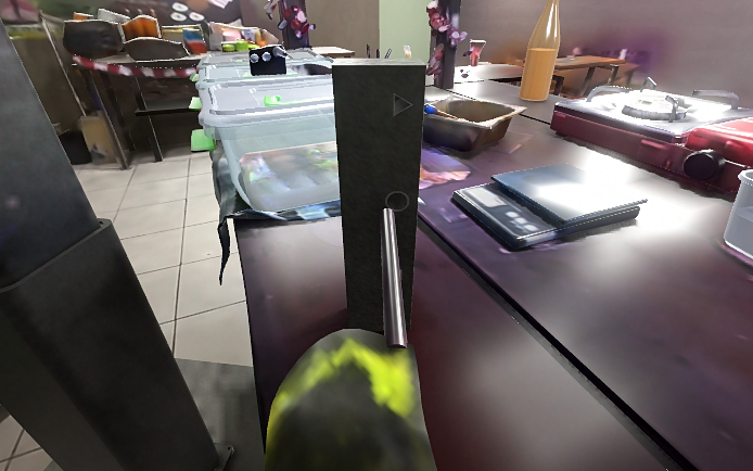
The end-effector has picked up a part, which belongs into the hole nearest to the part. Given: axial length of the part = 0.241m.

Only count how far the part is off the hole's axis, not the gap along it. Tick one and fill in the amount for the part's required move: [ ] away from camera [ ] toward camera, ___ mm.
Away from camera, 2.5 mm
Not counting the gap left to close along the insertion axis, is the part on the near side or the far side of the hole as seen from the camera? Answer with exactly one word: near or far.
near
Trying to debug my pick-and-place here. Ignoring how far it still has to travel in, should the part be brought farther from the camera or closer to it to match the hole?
Farther
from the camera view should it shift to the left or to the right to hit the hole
to the right
